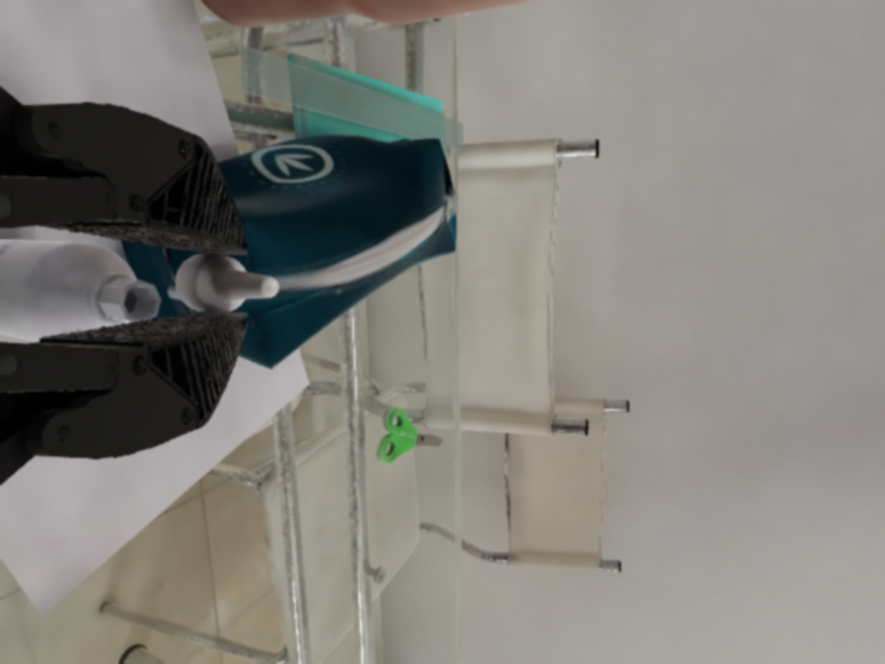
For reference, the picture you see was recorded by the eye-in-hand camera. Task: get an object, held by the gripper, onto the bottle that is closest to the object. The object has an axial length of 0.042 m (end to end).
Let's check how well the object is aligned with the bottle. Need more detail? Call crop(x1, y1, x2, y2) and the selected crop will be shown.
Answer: crop(90, 150, 370, 430)
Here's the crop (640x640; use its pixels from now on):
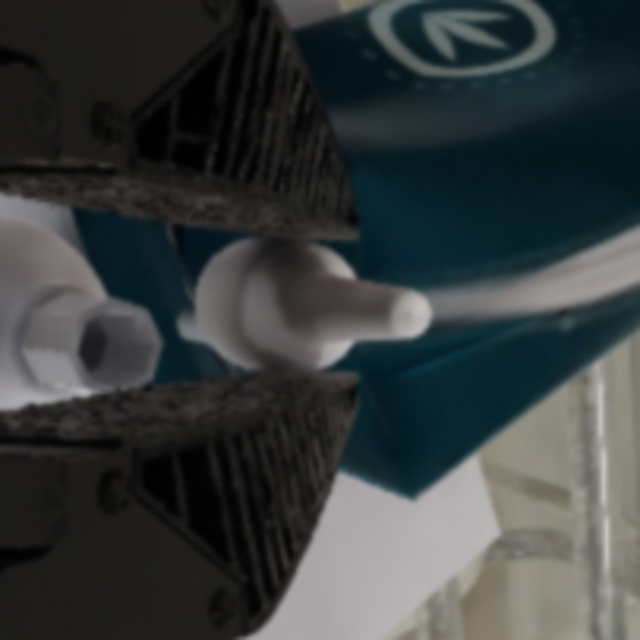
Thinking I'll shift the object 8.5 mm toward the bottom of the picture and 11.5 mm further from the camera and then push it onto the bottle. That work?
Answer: No. That move goes the wrong way. Swing the object's tail end 13° further from the camera, pivoting on its leading end. Shift the object 8.5 mm toward the bottom of the picture and 11.5 mm nearer to the camera. Then guide it straight on.
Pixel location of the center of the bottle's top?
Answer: (116, 348)
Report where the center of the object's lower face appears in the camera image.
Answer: (258, 304)
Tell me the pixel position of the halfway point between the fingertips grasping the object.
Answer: (329, 305)
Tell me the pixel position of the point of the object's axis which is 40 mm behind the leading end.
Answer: (403, 313)
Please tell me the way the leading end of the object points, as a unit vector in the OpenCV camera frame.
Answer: [-0.74, -0.09, 0.66]
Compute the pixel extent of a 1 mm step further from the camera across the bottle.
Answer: 6.5
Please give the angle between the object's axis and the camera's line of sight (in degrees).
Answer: 25°
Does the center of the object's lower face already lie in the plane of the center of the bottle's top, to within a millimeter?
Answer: No
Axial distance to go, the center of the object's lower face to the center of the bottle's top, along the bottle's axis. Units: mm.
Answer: 15.3 mm
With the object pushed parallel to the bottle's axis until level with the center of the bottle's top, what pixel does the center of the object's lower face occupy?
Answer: (191, 298)
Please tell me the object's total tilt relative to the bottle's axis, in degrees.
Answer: 13°
